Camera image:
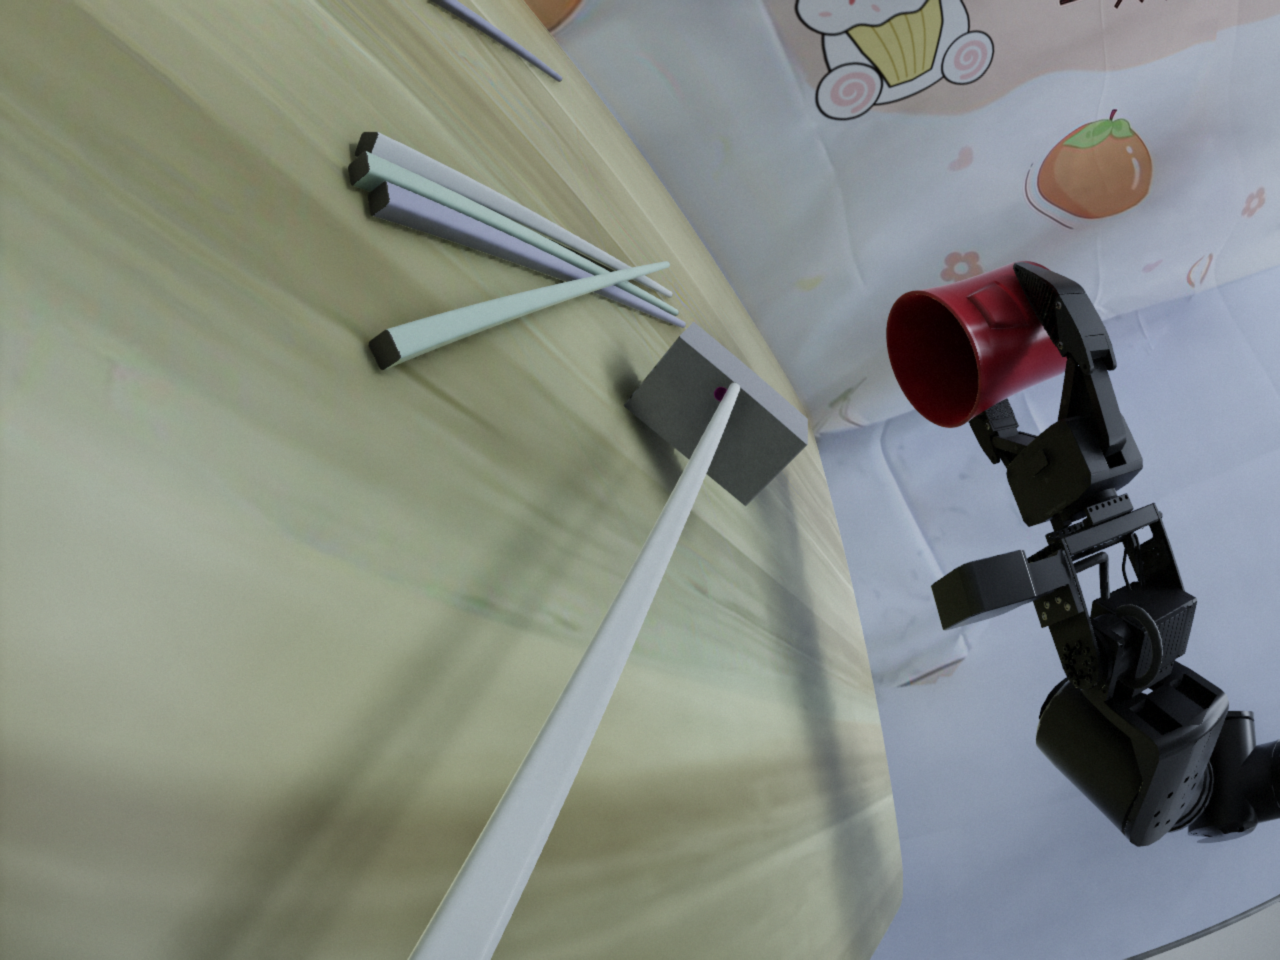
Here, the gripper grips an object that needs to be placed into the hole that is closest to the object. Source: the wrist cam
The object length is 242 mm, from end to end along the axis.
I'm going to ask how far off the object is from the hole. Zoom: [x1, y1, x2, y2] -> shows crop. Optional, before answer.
[680, 340, 780, 440]
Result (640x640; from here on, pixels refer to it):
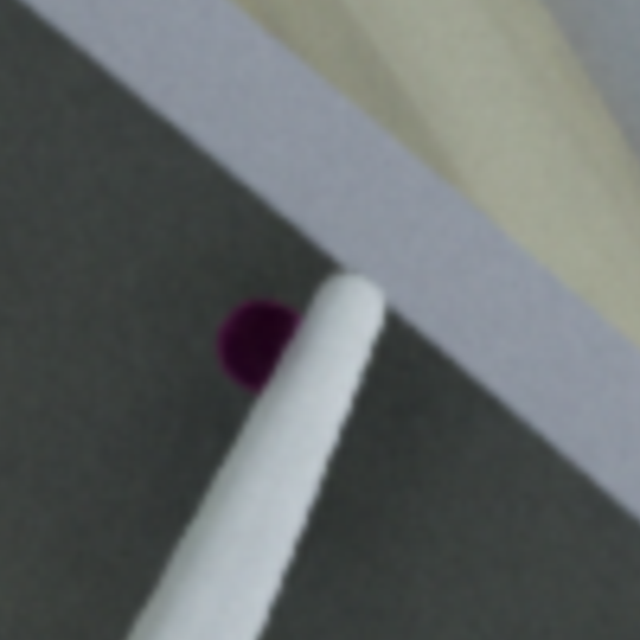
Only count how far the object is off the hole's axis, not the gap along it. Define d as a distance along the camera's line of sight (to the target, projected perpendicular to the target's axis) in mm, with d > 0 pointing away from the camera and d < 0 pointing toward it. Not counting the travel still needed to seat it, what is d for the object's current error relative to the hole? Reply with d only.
-6.7
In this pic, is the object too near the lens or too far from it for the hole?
Too near
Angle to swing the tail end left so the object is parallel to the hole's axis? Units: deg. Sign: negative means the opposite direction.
-1
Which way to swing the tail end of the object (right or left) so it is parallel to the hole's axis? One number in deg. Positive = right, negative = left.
+1
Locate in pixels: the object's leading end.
x=352, y=302
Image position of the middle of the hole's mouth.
x=265, y=347
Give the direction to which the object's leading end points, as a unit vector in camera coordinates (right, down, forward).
[0.27, -0.41, 0.87]
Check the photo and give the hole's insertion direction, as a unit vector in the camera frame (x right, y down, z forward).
[0.25, -0.41, 0.87]
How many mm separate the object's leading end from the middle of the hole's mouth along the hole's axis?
6.1 mm
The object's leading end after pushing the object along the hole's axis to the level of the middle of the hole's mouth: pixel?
x=363, y=273
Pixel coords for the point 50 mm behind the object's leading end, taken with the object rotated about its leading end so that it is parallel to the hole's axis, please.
x=235, y=600
